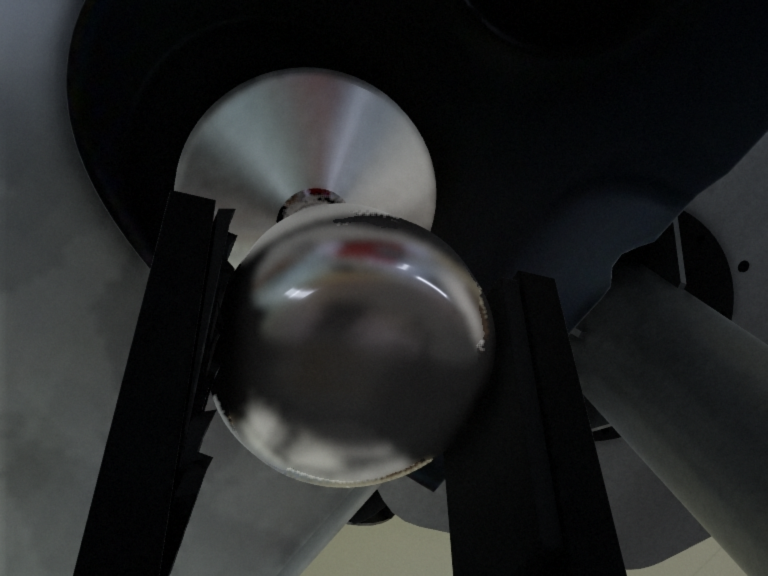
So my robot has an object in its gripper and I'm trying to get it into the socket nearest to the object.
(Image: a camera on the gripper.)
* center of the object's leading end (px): (306, 196)
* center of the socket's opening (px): (267, 163)
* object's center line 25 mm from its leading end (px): (318, 236)
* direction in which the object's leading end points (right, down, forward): [-0.18, -0.41, 0.89]
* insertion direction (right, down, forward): [-0.20, -0.35, 0.92]
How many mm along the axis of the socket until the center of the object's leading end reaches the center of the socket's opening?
Hard to tell from nearly end-on: roughly 7 to 29 mm. A side view would help.
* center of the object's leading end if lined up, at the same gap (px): (272, 175)
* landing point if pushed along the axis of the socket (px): (300, 183)
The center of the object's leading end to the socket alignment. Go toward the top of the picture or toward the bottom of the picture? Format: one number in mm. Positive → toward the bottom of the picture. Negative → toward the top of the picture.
-5.3
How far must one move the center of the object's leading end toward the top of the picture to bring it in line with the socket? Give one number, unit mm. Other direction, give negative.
5.3
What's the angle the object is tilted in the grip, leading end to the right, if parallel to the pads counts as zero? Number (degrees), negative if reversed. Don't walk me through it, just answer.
-1
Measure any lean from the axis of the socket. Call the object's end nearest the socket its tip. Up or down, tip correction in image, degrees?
Down 4°
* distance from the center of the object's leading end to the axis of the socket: 9.1 mm
